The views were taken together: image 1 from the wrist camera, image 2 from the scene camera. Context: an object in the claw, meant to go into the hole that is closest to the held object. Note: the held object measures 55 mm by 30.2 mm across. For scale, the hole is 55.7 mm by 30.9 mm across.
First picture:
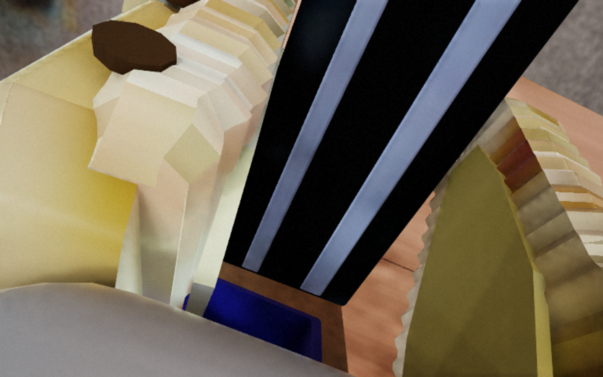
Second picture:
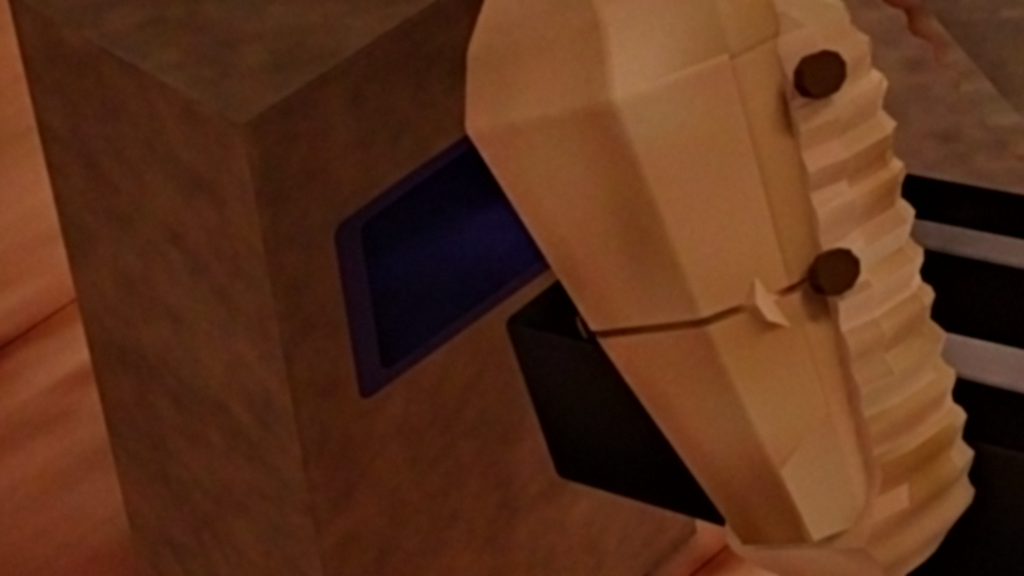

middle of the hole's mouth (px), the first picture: [253, 319]
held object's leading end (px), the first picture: [285, 257]
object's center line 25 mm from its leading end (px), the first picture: [308, 214]
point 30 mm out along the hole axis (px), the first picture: [280, 265]
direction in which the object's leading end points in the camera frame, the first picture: [-0.36, 0.75, 0.56]
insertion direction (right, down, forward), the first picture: [-0.41, 0.86, 0.31]
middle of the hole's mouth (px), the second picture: [495, 212]
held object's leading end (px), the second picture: [645, 306]
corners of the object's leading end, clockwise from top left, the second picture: [497, 319], [734, 137], [782, 294], [554, 480]
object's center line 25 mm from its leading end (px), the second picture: [762, 334]
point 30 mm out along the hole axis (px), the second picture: [630, 287]
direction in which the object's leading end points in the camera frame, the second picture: [-0.67, -0.16, 0.72]
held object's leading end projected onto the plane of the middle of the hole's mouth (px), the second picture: [494, 223]
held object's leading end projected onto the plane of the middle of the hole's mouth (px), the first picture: [255, 317]
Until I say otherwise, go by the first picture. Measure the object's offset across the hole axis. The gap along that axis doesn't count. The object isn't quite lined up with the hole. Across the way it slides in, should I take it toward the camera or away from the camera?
toward
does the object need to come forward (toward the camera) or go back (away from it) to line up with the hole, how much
forward, 2 mm
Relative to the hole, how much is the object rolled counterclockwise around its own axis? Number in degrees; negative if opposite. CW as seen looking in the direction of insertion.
0.6
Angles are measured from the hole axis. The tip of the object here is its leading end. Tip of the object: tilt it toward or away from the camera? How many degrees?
Toward, 15.8°
